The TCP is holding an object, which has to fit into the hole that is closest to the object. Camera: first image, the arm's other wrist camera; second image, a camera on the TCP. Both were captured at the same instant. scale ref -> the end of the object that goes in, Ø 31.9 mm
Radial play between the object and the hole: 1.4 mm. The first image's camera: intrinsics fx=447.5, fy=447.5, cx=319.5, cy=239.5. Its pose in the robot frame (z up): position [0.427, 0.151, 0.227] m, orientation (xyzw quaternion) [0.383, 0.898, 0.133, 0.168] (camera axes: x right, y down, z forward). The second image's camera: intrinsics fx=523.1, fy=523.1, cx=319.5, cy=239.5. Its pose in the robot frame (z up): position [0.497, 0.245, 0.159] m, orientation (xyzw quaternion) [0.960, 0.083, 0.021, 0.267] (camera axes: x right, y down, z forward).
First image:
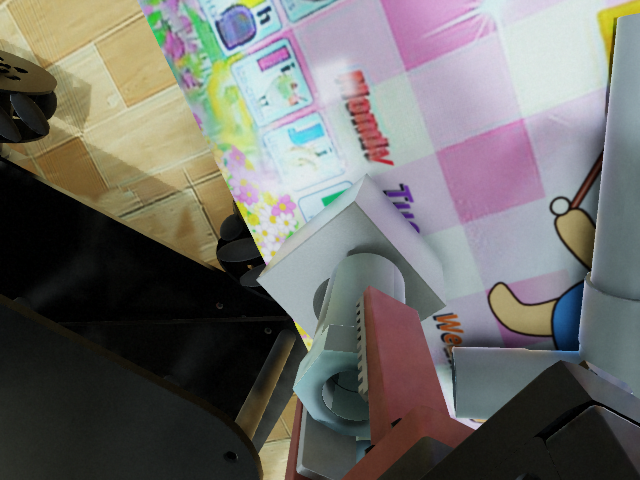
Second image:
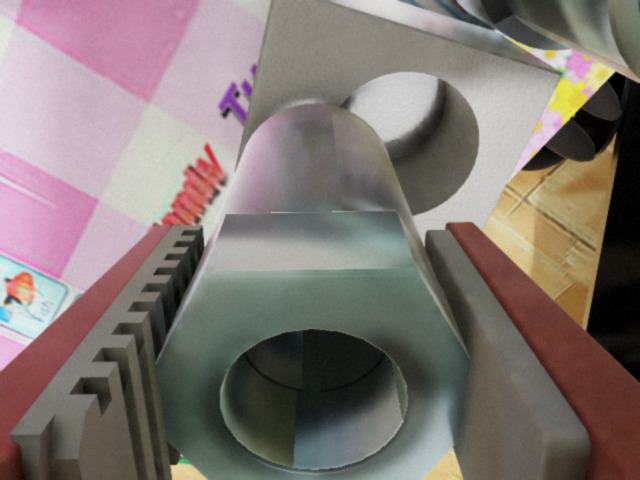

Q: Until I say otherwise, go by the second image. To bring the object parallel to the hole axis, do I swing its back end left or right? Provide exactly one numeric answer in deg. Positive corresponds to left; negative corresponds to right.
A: 1

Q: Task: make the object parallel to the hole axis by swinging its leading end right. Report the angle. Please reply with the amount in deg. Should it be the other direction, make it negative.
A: 1

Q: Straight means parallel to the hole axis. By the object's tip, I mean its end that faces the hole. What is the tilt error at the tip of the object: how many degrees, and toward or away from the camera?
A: 4° away from the camera

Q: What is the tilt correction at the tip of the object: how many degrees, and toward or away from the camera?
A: 4° toward the camera

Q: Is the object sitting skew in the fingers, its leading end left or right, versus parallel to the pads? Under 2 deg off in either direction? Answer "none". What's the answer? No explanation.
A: none

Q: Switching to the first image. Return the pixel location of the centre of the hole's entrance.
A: (349, 307)

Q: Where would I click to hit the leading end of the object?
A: (366, 286)

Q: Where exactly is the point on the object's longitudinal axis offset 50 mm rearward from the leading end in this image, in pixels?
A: (357, 364)

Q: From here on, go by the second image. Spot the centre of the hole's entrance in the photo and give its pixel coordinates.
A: (401, 150)

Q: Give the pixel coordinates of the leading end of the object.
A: (315, 179)

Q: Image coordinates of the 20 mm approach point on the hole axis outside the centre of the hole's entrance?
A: (415, 188)

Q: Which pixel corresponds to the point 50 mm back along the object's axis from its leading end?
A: (314, 322)

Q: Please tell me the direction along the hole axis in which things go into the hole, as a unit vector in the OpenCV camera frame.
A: [0.00, -0.52, 0.86]

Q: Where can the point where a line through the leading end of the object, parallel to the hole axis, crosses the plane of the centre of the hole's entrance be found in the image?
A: (316, 159)

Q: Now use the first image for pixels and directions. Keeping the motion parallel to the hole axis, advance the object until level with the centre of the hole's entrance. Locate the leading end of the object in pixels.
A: (369, 275)

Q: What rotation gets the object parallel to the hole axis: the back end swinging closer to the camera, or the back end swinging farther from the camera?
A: closer

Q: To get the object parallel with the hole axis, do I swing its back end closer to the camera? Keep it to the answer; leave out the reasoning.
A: yes
